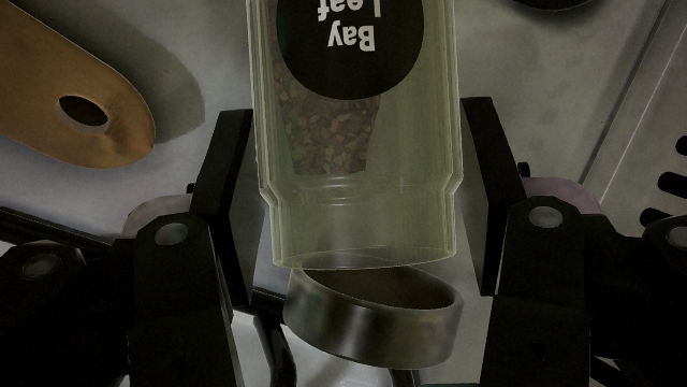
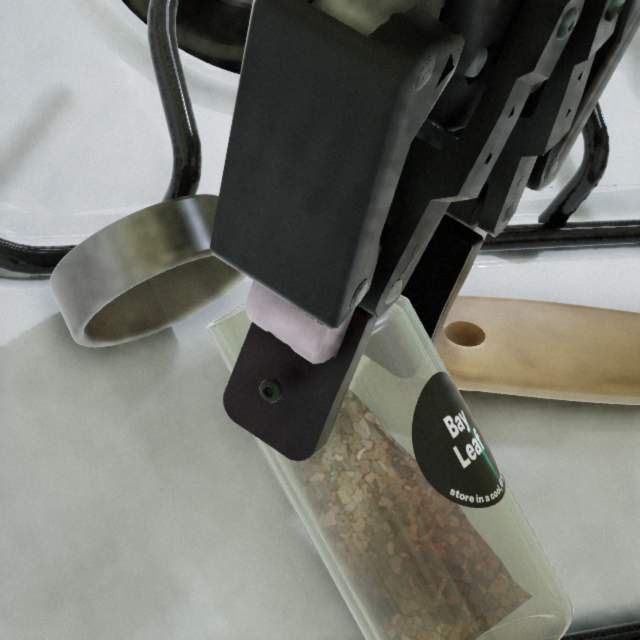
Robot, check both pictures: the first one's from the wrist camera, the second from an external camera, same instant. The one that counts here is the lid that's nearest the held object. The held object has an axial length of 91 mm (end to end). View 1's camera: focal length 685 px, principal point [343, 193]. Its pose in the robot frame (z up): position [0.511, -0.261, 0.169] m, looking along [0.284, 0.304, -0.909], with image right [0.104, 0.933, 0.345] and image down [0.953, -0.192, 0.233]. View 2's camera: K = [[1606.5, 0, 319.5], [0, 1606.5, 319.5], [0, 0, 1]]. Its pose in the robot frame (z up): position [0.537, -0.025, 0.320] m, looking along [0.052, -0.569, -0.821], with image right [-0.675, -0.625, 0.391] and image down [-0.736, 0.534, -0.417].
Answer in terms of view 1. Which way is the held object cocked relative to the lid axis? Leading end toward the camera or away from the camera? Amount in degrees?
toward, 7°
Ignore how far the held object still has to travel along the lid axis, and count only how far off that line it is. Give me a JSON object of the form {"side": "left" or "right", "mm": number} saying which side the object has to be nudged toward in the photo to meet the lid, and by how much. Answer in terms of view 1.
{"side": "right", "mm": 4.2}
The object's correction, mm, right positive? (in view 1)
4.2 mm
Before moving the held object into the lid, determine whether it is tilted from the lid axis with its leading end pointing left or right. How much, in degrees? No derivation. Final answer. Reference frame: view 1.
right, 16°
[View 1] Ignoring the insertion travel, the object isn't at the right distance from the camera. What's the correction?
Move it farther from the camera.
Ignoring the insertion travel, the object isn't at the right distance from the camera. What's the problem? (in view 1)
It's too close to the camera.
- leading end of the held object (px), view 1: [364, 257]
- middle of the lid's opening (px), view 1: [378, 278]
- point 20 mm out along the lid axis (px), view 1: [395, 201]
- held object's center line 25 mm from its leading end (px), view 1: [357, 137]
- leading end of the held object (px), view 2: [285, 283]
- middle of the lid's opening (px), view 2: [166, 299]
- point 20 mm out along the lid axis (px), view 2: [205, 380]
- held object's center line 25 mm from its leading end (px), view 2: [342, 387]
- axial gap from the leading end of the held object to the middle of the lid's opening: 11.3 mm
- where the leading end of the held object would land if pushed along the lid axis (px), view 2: [261, 237]
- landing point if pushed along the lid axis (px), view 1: [353, 308]
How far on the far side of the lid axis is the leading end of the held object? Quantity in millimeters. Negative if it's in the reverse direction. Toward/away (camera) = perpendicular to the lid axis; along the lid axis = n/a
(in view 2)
-11.1
